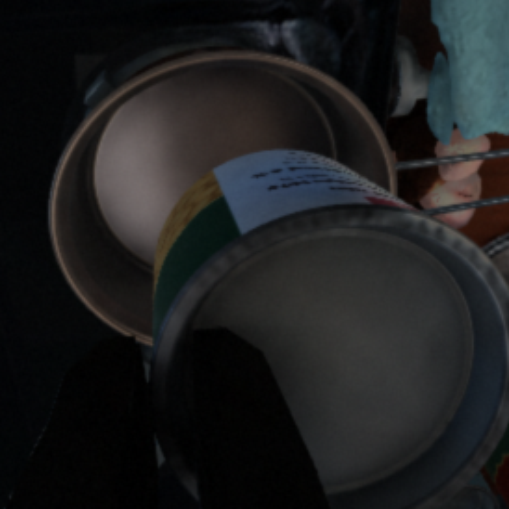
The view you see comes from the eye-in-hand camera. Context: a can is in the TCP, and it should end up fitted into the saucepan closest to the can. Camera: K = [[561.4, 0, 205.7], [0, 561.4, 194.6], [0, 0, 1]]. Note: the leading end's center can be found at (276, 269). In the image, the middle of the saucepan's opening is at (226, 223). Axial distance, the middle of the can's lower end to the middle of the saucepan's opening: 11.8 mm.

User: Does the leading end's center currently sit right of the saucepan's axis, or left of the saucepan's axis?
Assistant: Right

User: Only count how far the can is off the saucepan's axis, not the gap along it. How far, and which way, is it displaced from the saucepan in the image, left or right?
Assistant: 9.4 mm right

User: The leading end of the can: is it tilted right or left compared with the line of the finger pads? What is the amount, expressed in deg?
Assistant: Left, 1°

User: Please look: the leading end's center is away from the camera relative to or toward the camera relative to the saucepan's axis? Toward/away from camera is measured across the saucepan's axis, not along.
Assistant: Away

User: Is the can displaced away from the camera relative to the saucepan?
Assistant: Yes

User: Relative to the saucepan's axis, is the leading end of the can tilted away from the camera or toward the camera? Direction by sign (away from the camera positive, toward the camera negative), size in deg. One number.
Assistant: 14

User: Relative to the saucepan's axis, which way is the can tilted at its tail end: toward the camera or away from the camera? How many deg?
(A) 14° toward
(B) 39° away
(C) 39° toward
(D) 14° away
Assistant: A

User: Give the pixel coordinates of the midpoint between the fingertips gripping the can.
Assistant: (172, 386)

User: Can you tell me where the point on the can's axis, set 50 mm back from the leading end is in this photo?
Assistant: (332, 372)

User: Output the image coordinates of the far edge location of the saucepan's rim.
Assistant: (264, 338)

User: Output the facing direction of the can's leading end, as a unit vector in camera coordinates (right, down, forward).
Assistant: [-0.08, -0.25, 0.96]

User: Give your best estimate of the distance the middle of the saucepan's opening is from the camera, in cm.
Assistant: 15.7 cm

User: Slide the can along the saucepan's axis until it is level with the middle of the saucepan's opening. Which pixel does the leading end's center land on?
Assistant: (268, 244)
